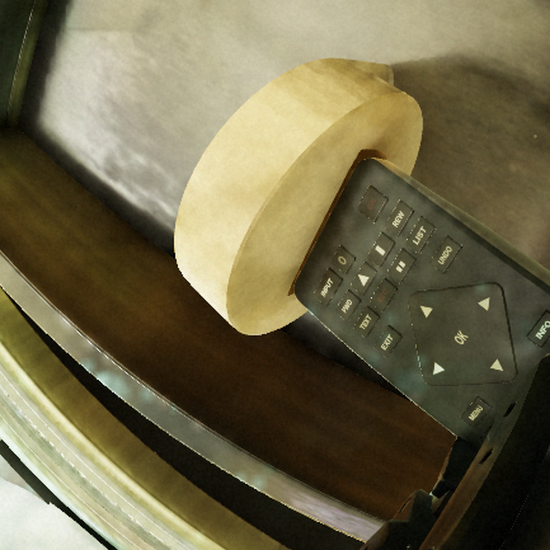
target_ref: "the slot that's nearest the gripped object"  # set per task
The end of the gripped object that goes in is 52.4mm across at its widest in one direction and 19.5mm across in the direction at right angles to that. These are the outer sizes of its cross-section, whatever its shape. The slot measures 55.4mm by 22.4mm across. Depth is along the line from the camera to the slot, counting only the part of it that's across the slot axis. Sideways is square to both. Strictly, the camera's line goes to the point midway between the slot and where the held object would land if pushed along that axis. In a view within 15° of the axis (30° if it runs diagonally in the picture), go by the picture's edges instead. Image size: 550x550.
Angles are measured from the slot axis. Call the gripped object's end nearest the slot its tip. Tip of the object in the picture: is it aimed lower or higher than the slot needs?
higher
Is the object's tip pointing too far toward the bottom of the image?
No
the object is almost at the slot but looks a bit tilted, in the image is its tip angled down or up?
its tip is angled up.
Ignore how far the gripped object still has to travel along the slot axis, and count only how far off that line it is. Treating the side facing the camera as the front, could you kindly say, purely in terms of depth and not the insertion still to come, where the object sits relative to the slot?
In front of it
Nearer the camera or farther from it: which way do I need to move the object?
Farther from it.
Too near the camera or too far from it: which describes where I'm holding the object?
Too near the camera.
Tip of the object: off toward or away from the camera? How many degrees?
Away, 5°
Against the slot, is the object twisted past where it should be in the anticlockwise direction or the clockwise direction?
clockwise
